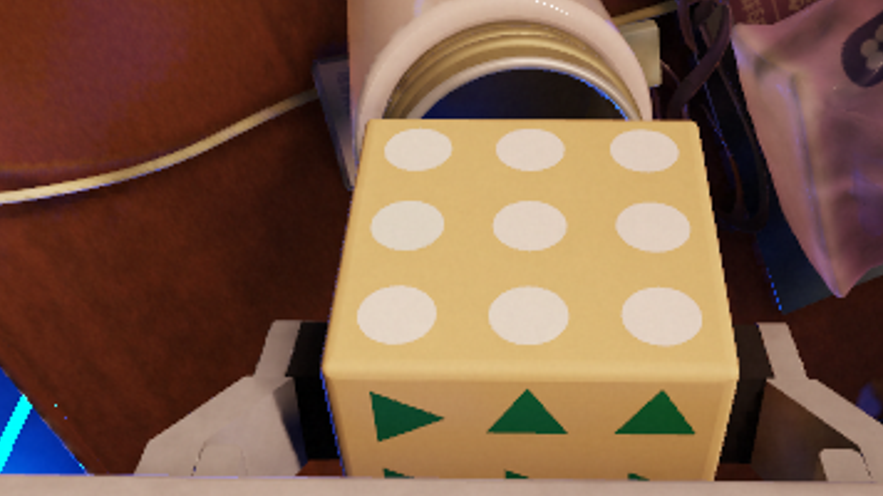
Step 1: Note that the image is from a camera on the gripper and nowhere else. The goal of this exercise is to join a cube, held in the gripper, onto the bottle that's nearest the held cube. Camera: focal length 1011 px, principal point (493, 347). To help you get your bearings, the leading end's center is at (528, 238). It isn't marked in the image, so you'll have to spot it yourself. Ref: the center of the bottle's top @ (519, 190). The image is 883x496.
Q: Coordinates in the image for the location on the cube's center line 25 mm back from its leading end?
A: (528, 335)
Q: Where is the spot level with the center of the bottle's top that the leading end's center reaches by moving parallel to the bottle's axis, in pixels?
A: (519, 209)
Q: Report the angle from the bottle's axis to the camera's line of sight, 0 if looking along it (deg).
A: 29°
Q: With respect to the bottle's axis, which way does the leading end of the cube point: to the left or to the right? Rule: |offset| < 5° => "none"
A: right
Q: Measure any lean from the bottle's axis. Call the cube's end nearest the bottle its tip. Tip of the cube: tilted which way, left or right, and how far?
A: 12° to the right
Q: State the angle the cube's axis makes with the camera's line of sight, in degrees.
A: 43°
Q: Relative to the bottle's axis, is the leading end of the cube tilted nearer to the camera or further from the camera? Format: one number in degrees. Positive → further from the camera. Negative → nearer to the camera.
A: -9
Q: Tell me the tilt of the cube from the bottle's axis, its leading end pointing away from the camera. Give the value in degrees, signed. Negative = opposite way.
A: -9
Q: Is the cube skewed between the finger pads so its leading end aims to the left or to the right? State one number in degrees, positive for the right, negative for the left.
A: 0
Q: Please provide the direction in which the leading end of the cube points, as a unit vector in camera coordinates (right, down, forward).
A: [0.03, -0.75, 0.66]
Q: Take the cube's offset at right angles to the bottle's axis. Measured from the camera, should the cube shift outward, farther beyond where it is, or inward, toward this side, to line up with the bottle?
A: Inward
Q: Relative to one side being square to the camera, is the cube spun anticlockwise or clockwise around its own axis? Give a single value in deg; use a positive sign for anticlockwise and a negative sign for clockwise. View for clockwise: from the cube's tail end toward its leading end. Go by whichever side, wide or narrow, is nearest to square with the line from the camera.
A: 0
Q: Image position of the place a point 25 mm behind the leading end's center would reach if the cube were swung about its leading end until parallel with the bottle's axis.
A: (551, 312)
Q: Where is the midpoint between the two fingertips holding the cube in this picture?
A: (527, 349)
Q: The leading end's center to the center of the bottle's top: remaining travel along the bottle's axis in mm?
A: 11.4 mm
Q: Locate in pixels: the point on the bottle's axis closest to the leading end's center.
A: (528, 218)
